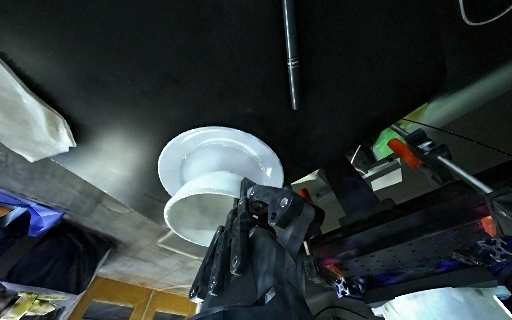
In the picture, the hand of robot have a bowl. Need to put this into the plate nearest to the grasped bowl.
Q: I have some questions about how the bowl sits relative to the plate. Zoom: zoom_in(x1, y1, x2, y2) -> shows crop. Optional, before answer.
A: zoom_in(130, 80, 370, 320)
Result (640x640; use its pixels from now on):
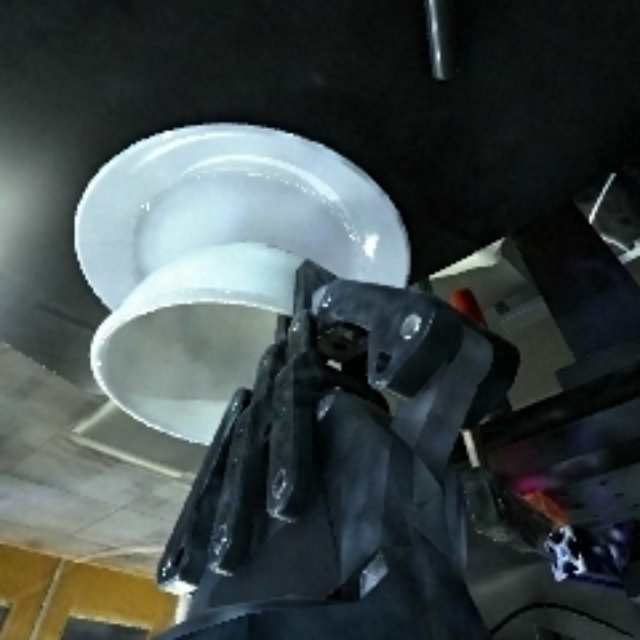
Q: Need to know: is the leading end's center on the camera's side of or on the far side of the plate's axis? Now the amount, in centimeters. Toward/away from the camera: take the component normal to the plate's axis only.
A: Can't tell exactly from this view: probably between 0.60 cm to the camera's side and 0.40 cm to the far side. A closer look or another angle would help.
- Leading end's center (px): (257, 287)
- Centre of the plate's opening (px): (248, 274)
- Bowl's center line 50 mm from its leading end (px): (241, 363)
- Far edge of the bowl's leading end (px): (250, 324)
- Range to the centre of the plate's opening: 26.3 cm
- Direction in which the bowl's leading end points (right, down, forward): [0.02, -0.62, 0.79]
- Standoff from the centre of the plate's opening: 0.59 cm
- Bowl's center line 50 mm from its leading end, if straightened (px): (245, 362)
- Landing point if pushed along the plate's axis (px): (259, 279)
